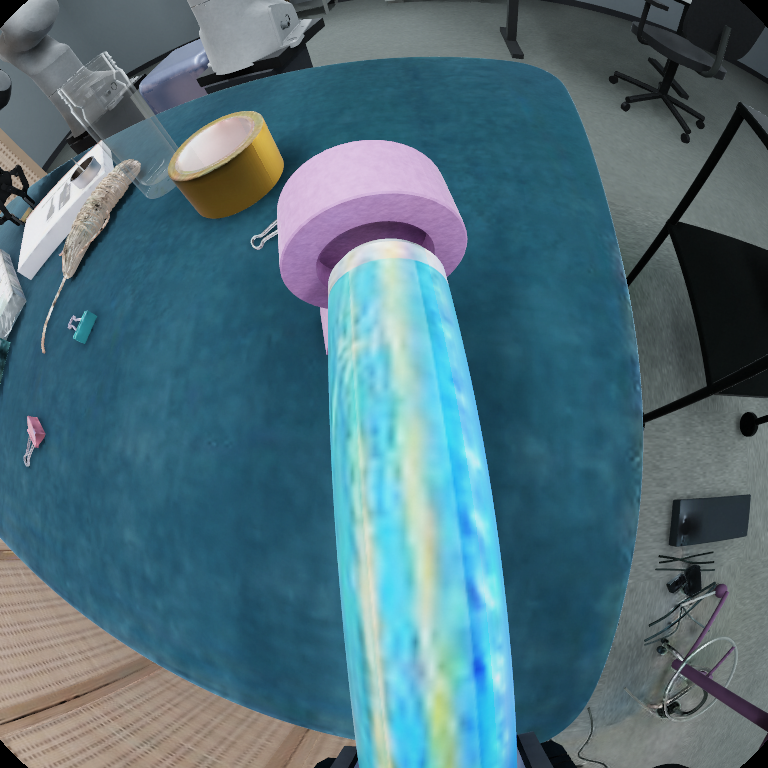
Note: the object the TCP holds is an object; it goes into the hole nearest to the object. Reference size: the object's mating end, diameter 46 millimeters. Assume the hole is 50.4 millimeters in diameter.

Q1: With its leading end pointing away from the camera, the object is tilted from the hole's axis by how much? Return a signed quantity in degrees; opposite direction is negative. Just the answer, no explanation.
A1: 10

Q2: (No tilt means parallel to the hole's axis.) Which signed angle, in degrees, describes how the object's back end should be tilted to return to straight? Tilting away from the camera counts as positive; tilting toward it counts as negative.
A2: +10°

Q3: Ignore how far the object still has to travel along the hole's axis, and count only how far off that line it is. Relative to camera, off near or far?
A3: Near

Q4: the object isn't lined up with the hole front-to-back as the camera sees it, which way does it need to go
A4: back, away from the camera

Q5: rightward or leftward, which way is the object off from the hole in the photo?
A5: rightward

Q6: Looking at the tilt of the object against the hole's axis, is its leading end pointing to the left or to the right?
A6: right

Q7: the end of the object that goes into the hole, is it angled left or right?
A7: right
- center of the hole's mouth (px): (376, 263)
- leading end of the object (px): (386, 276)
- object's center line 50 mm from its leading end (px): (400, 388)
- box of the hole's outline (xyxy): [316, 221, 434, 296]
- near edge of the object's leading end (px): (378, 237)
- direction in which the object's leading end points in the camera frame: [-0.09, -0.89, 0.45]
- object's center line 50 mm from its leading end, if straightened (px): (414, 394)
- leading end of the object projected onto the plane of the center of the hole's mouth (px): (381, 258)
